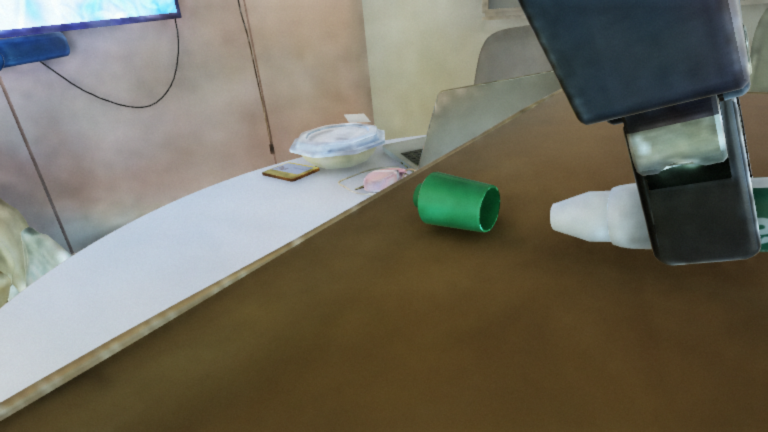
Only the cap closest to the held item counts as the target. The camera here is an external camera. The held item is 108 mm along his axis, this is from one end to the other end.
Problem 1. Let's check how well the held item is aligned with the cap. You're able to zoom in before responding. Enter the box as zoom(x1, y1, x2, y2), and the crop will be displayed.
zoom(360, 80, 650, 370)
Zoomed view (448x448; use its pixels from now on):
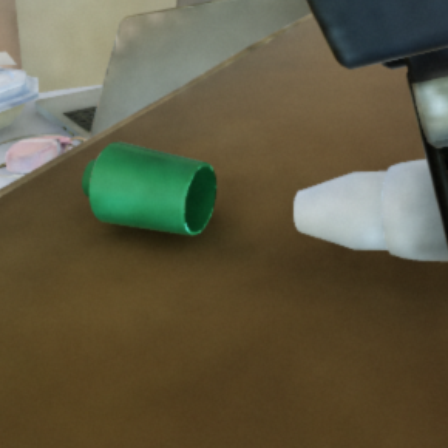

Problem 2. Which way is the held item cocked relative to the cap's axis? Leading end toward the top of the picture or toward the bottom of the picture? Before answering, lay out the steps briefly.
Leading end at [300, 211]
20 mm back along its center line: [413, 210]
If it were straight, that would be at [411, 232]
The difference has a component of 22.4 px toward the top of the picture
At about 5.62 px/mm, that's 22.4 / 5.62 = 4.0 mm
Its rear end leans asin(4.0 / 20) = 12° that way, so its leading end points toward the bottom of the picture
Answer: Down

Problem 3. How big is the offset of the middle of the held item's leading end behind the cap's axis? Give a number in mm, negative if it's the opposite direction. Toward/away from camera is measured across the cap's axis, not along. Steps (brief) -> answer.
Leading end at [300, 211], cap at [200, 199]
Gap along the axis ≈ 22.6 mm
Pushed straight in, it lands at [194, 191]
Its miss has a component of 7.1 px toward the viewer
Scale that way ≈ 1.98 px/mm
Offset = 7.1 / 1.98 = 3.6 mm
Answer: -3.6

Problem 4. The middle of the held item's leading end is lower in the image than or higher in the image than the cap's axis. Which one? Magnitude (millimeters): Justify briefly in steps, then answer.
Leading end at [300, 211], cap at [200, 199]
Gap along the axis ≈ 22.6 mm
Pushed straight in, it lands at [194, 191]
Its miss has a component of 7.0 px toward the top of the picture
Scale that way ≈ 4.67 px/mm
Offset = 7.0 / 4.67 = 1.5 mm
Answer: Higher, 1.5 mm
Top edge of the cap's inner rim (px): [207, 166]
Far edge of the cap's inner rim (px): [214, 202]
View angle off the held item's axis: 72 degrees
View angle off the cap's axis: 66 degrees
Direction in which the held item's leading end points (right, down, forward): [-0.79, 0.01, 0.61]
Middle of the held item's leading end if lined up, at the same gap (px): [304, 219]
